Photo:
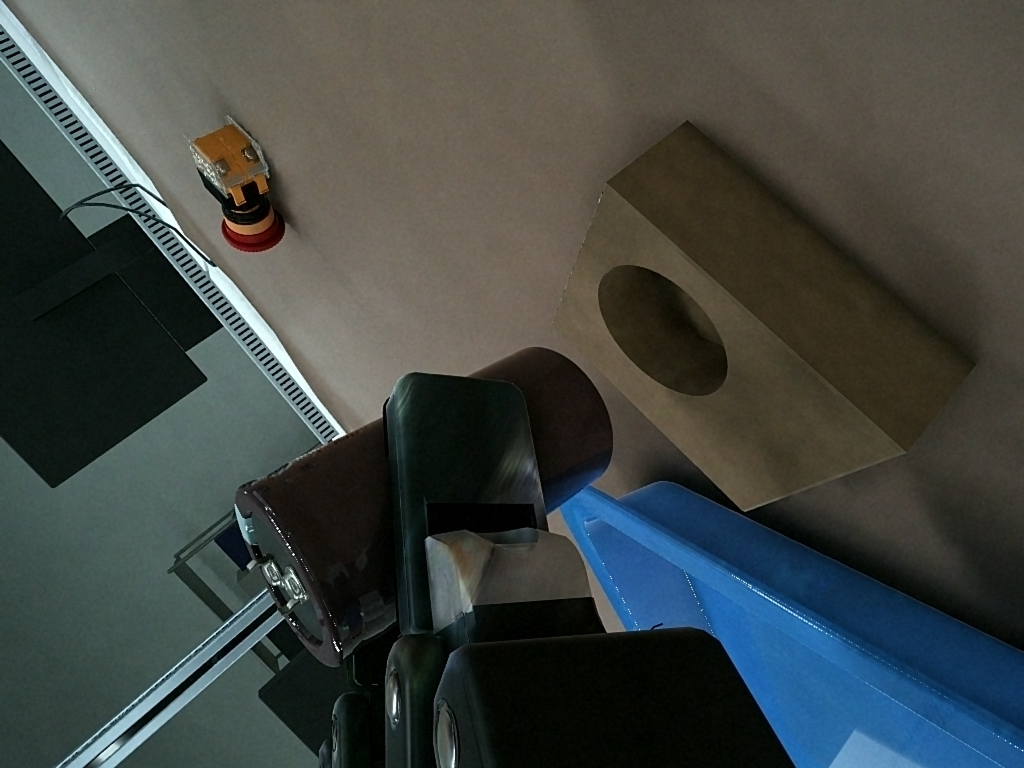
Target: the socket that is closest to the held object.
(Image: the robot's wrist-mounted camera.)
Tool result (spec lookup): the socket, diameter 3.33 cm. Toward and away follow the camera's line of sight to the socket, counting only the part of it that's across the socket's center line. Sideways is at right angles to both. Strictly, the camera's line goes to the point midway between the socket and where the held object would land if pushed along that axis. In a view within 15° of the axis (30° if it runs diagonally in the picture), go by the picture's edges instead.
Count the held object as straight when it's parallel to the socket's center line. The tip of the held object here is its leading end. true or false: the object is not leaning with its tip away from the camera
false
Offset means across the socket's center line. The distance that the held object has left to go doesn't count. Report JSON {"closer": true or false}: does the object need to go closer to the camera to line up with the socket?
{"closer": true}
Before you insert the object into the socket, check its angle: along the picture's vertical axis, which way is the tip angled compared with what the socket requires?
Down
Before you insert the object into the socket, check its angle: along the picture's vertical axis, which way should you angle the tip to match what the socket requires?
Up
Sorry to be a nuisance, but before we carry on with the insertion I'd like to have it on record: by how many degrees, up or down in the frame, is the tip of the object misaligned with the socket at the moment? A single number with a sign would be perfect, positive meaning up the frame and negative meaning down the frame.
-9°
